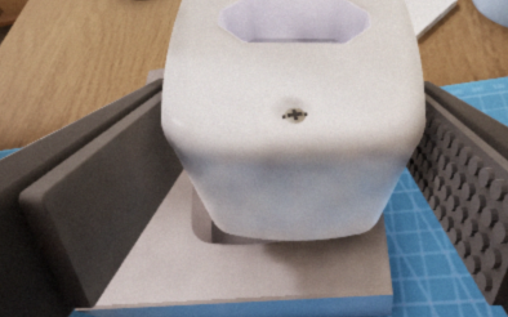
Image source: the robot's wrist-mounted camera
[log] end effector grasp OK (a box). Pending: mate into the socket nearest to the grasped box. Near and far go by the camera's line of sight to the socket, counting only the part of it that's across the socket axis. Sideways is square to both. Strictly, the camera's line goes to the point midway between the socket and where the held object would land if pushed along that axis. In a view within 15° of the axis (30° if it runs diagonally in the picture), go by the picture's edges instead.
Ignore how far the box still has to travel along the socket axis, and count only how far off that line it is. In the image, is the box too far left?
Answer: No

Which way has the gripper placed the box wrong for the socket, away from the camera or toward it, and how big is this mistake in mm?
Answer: Toward the camera, 11 mm.

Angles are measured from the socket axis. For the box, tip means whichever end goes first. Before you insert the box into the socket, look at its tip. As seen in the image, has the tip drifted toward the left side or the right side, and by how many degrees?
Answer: The left side, 11.9 degrees

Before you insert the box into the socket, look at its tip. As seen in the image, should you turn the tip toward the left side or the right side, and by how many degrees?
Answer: The right side, 11.9 degrees
